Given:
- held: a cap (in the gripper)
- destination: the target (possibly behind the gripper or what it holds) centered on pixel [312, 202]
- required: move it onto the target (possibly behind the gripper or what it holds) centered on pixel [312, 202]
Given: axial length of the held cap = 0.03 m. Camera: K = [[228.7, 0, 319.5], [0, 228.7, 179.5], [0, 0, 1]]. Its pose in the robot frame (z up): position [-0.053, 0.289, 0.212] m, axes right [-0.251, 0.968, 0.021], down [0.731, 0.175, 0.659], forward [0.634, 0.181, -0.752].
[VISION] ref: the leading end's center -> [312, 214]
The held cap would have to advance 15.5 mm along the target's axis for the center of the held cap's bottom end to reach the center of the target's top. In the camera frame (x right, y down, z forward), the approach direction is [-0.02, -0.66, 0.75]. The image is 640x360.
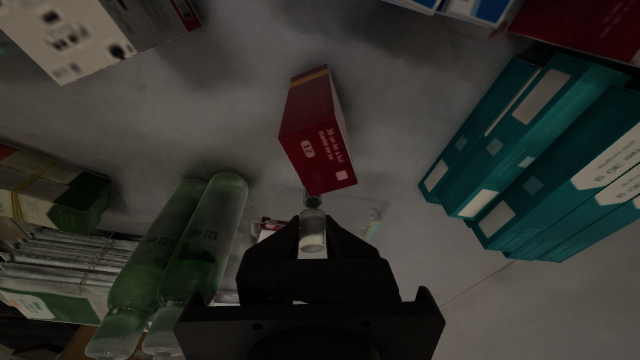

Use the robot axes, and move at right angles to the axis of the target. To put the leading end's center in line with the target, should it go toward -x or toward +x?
+x
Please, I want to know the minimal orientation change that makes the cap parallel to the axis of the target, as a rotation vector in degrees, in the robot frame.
[2, -11, 0]
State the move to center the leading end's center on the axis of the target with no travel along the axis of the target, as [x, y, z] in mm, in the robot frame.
[2.7, 0.6, 0.0]
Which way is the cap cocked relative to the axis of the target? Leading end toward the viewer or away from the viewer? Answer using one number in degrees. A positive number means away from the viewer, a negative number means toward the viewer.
-11
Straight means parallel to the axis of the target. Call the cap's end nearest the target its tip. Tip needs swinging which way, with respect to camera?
Away from the camera.
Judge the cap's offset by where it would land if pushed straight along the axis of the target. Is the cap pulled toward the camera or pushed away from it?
pulled
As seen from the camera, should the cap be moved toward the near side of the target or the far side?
far
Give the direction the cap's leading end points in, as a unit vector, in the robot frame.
[-0.19, -0.03, -0.98]
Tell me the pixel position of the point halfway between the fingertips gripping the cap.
[312, 221]
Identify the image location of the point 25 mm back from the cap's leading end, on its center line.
[312, 243]
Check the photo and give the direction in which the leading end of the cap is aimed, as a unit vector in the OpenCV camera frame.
[-0.01, -0.79, 0.61]
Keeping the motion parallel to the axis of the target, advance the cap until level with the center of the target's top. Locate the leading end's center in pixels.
[312, 200]
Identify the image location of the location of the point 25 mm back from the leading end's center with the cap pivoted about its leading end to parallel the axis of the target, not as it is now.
[312, 240]
